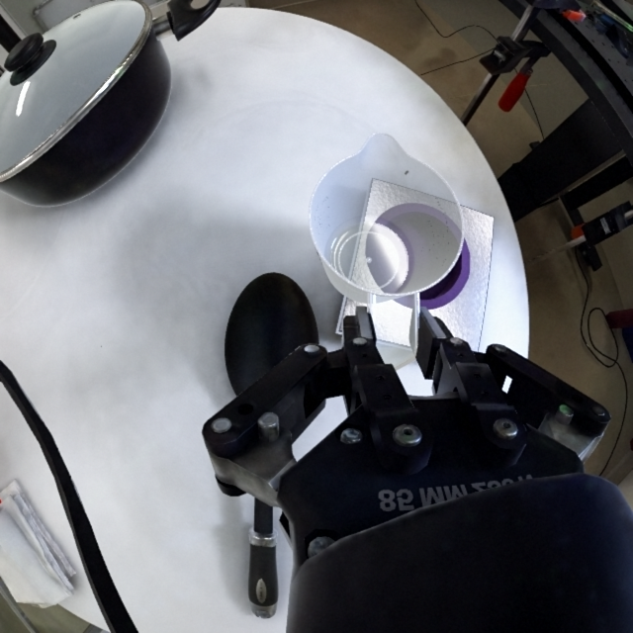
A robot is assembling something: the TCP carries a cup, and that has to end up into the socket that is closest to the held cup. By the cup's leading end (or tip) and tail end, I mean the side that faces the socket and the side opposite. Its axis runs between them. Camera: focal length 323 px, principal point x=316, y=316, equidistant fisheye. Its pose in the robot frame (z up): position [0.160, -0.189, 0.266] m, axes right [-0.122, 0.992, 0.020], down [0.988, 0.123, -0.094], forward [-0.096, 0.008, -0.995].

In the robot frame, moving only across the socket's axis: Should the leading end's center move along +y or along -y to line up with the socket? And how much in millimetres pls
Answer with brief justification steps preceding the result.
Move right ≈ 43.7 mm, along [-0.12, 0.99, 0.00]
Move down in the image ≈ -7.7 mm, along [0.99, 0.12, 0.00]
y: 43.7 × 0.99 + -7.7 × 0.12 = 42.3 mm
Final answer: 42.3 mm +y
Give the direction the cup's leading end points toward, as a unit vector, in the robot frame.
[0.00, 0.05, -1.00]
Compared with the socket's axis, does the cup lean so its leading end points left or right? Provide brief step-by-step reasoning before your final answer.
Leading end at x=368, y=260
50 mm back along its center line: x=379, y=238
If it were straight, that would be at x=382, y=239
The difference has a component of 3.9 px left
At about 1.6 px/mm, that's 3.9 / 1.6 = 2.4 mm
Its tail end leans asin(2.4 / 50) = 3° that way, so its leading end points right
Final answer: right
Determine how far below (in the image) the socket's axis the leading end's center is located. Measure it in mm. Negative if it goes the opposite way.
7.7
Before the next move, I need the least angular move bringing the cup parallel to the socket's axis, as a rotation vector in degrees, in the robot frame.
[-3, 0, 0]
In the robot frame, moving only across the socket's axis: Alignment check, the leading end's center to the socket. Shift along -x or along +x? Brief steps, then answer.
Move right ≈ 43.7 mm, along [-0.12, 0.99, 0.00]
Move down in the image ≈ -7.7 mm, along [0.99, 0.12, 0.00]
x: 43.7 × -0.12 + -7.7 × 0.99 = -12.9 mm
Final answer: -x
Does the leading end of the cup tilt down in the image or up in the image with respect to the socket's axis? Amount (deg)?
0 degrees
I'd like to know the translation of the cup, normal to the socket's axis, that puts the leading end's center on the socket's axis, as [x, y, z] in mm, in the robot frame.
[-12.9, 42.4, 0.0]
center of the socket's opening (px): x=420, y=254
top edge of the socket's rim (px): x=416, y=211
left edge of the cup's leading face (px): x=327, y=260
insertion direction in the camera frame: [-0.02, 0.09, 1.00]
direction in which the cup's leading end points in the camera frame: [0.03, 0.10, 0.99]
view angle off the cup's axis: 17 degrees
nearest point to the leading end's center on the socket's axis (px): x=422, y=252
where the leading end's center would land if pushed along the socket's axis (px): x=367, y=261
